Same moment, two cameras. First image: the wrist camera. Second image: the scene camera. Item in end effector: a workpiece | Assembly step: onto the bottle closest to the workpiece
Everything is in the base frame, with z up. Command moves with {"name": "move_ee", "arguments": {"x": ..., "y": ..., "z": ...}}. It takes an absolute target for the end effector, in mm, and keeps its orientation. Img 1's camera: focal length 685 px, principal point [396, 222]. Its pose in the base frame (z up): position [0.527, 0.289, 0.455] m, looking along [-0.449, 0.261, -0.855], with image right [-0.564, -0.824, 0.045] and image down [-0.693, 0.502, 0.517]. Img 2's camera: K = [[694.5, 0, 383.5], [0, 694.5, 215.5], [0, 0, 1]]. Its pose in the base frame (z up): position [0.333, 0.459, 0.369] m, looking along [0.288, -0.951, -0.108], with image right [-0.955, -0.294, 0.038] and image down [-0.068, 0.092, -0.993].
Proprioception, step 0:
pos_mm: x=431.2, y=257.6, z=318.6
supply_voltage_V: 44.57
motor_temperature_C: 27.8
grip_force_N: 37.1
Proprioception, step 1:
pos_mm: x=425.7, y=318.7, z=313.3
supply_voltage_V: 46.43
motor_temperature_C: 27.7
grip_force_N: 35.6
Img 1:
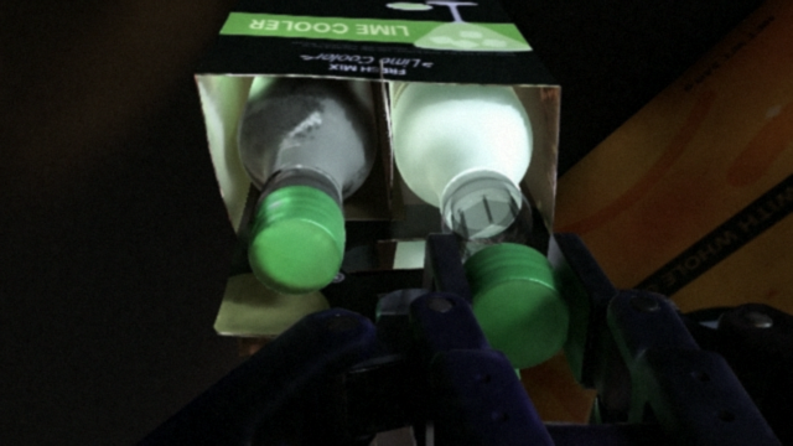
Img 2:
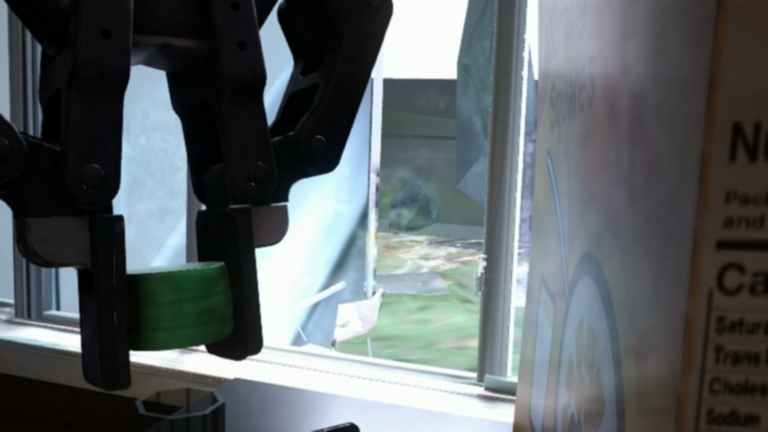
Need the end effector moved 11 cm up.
{"name": "move_ee", "arguments": {"x": 425.7, "y": 318.7, "z": 423.3}}
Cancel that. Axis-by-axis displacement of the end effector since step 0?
x=-5.5, y=61.1, z=-5.3
